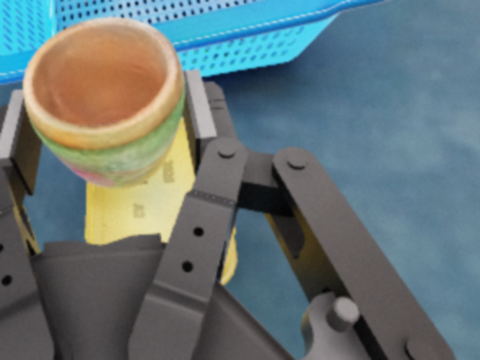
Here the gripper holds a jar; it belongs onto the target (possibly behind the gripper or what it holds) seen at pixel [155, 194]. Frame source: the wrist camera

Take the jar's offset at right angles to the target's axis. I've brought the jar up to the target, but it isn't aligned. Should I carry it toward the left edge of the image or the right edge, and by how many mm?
The right edge, 10.3 mm
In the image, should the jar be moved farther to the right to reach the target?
Yes
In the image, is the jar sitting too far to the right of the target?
No
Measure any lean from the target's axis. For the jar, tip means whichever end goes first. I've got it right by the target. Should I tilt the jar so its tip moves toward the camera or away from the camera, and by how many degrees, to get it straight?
Tip away from the camera, 8.2°
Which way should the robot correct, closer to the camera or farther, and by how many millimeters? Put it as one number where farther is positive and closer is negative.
-17.3 mm
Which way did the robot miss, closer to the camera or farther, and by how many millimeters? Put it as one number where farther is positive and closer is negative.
+17.3 mm
